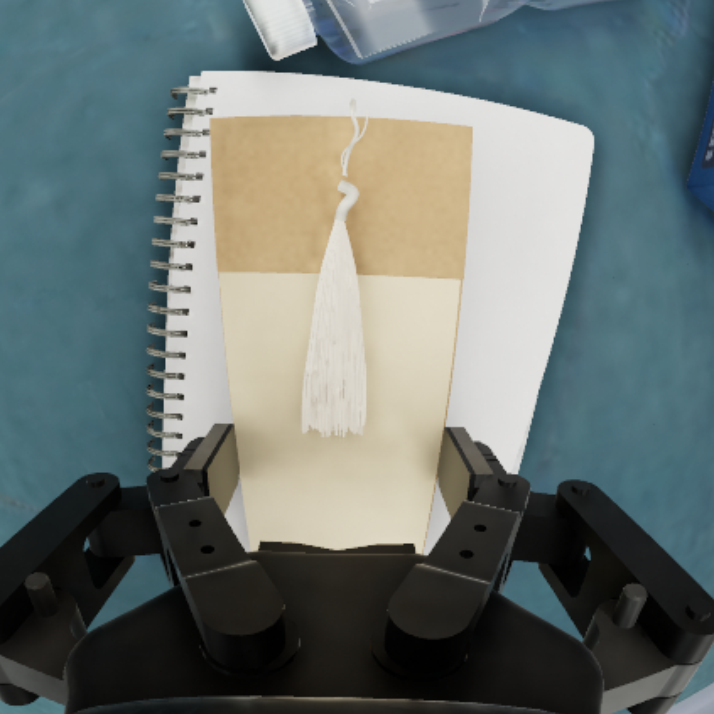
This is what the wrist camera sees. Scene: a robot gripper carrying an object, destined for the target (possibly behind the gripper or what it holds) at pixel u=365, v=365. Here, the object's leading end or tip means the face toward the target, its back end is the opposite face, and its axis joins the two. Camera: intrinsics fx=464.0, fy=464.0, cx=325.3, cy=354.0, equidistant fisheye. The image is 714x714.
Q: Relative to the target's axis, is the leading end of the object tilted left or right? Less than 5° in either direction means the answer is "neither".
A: neither

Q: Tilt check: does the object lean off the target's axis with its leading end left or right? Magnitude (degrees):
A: Right, 1°

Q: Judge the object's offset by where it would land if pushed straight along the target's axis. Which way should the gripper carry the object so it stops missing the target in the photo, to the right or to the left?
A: It should carry it to the right.

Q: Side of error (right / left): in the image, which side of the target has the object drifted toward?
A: Left

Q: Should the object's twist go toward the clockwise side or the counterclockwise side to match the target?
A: clockwise

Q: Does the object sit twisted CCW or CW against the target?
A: It sits twisted 8° CCW.

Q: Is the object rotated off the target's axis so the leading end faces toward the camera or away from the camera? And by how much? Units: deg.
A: Toward, 11°

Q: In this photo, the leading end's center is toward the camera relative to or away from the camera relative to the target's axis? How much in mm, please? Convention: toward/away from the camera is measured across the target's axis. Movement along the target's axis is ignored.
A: Away, 22 mm

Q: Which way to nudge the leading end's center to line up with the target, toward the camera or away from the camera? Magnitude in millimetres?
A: Toward, 22 mm
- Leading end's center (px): (338, 449)
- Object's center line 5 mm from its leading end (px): (338, 458)

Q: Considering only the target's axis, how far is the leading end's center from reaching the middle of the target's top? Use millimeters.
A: Can't tell exactly when looking along the axis: about 20 to 38 mm. A side view would settle it.
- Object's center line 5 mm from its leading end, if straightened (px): (338, 455)
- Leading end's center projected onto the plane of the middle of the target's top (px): (339, 422)
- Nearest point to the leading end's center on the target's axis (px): (368, 384)
